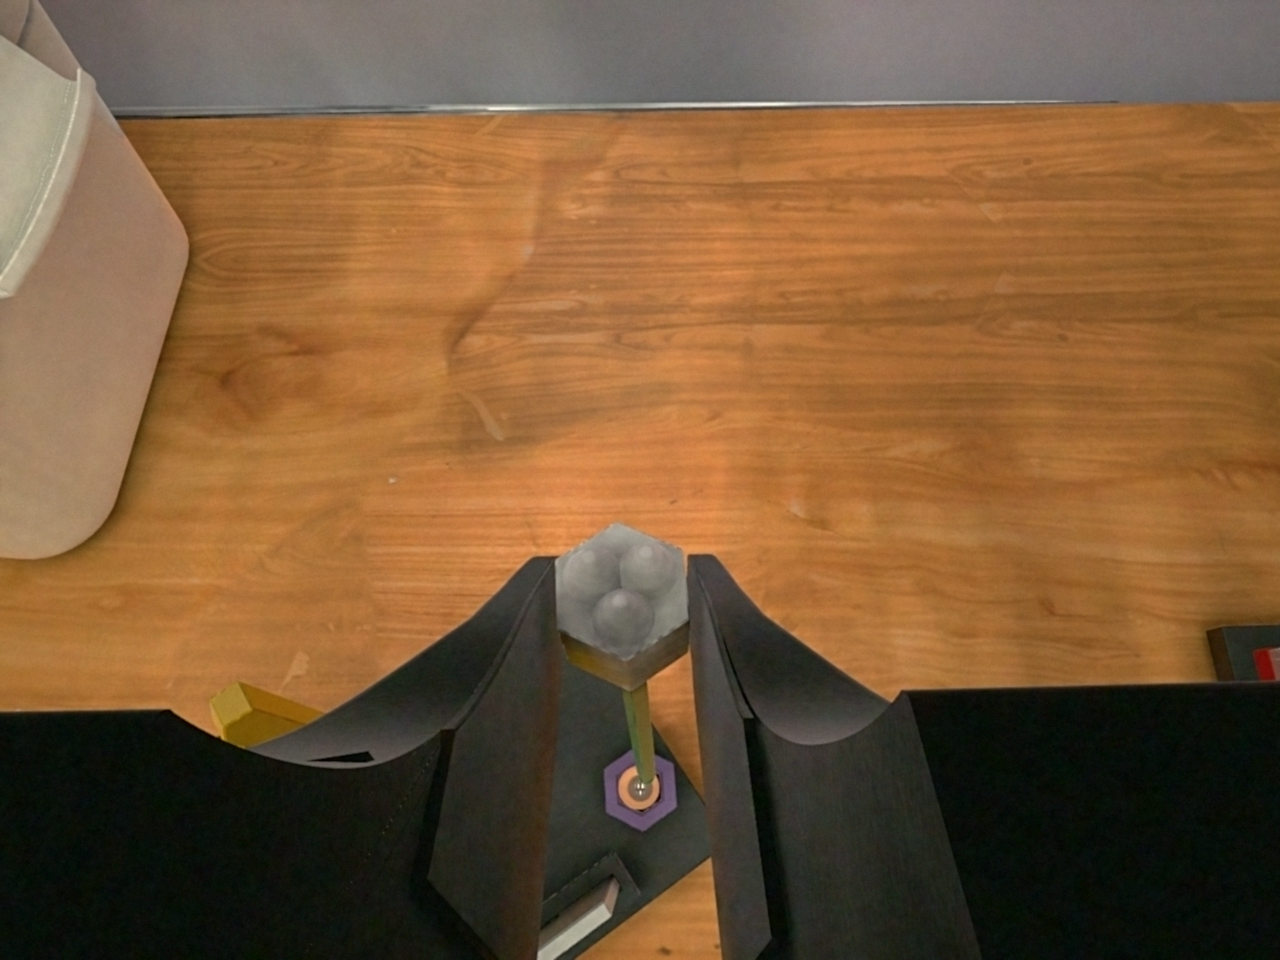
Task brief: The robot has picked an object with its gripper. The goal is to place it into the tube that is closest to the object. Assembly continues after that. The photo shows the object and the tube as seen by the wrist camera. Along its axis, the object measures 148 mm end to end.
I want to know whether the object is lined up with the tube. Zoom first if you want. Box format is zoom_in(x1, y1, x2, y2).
zoom_in(600, 730, 700, 830)
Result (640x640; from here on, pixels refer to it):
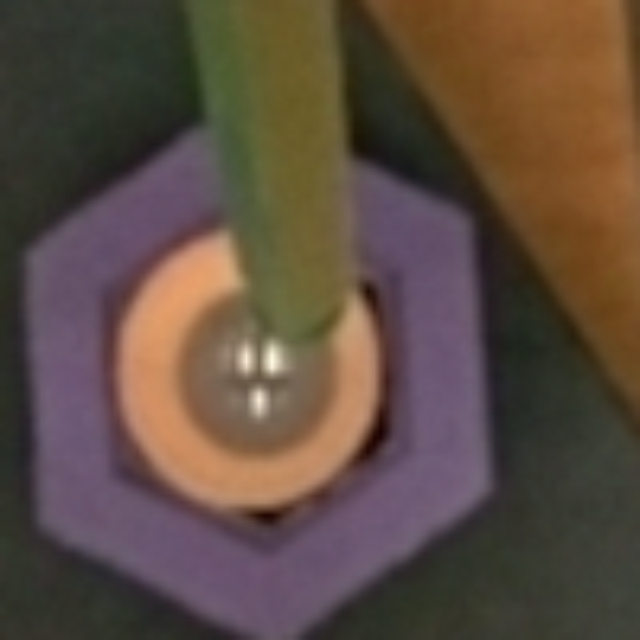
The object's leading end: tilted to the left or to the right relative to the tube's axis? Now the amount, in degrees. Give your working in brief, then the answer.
Leading end at (299, 303)
50 mm back along its center line: (264, 39)
If it were straight, that would be at (301, 281)
The difference has a component of 37.2 px to the left
At about 27.38 px/mm, that's 37.2 / 27.38 = 1.4 mm
Its tail end leans asin(1.4 / 50) = 2° that way, so its leading end points to the right
Final answer: 2° right
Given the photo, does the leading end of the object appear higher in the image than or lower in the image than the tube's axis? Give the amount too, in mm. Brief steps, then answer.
Leading end at (299, 303), tube at (248, 367)
Gap along the axis ≈ 24.0 mm
Pushed straight in, it lands at (299, 311)
Its miss has a component of 56.2 px toward the top of the picture
Scale that way ≈ 21.78 px/mm
Offset = 56.2 / 21.78 = 2.6 mm
Final answer: 2.6 mm higher
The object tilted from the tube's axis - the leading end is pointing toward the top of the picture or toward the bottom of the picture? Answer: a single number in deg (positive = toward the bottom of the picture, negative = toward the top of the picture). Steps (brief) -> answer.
Leading end at (299, 303)
50 mm back along its center line: (264, 39)
If it were straight, that would be at (301, 281)
The difference has a component of 243.3 px toward the top of the picture
At about 28.68 px/mm, that's 243.3 / 28.68 = 8.5 mm
Its tail end leans asin(8.5 / 50) = 10° that way, so its leading end points toward the bottom of the picture
Final answer: +10
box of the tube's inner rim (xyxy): [140, 253, 357, 484]
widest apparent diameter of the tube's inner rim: 232 px
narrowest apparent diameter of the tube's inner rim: 216 px
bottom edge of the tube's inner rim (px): (248, 484)
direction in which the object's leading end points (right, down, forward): [0.03, 0.49, 0.87]
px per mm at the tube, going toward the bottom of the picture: 21.9
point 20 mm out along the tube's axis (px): (245, 365)
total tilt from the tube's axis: 10°
